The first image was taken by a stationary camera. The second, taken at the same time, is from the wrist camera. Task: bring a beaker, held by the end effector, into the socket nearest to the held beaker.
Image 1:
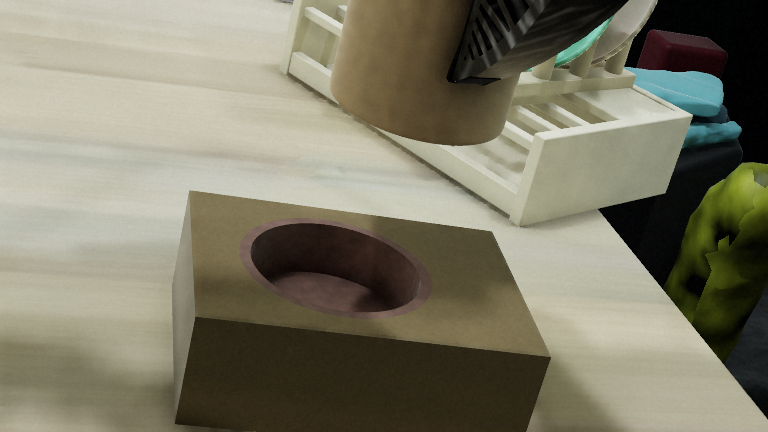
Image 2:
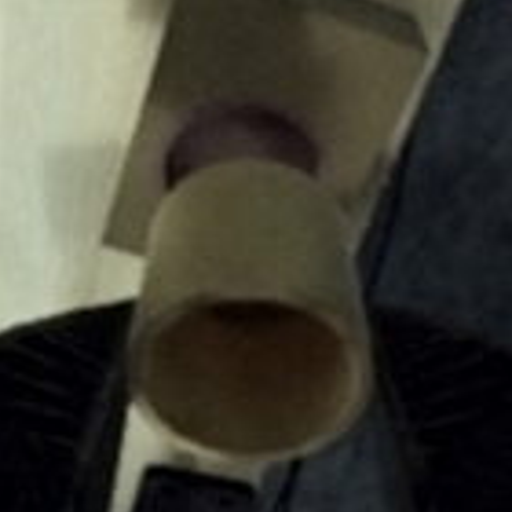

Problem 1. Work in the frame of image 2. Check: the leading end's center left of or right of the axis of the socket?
Right

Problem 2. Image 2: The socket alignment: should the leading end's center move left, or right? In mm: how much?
3.6 mm left

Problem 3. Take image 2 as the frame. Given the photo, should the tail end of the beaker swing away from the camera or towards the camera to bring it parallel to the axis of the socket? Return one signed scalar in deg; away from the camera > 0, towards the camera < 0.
0

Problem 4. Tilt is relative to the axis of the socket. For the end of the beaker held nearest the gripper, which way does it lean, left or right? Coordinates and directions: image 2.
right

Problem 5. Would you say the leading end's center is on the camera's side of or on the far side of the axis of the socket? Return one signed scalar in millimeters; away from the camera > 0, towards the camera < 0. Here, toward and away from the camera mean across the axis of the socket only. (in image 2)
-12.8

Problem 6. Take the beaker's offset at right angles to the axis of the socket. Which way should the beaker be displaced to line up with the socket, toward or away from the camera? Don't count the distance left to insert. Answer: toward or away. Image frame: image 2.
away
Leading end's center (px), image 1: (416, 105)
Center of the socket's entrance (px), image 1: (336, 265)
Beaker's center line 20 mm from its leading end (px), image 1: (432, 48)
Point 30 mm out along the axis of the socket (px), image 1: (355, 187)
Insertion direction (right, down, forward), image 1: [-0.22, 0.88, 0.43]
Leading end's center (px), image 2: (249, 245)
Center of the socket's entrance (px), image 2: (242, 179)
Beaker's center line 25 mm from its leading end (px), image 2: (248, 298)
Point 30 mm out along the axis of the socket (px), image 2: (239, 222)
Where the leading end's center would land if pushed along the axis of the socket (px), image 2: (254, 148)
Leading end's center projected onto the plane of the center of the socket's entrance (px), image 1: (374, 269)

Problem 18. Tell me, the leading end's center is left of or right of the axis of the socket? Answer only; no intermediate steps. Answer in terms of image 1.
Right

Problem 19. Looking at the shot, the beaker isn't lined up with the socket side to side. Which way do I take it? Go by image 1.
Left
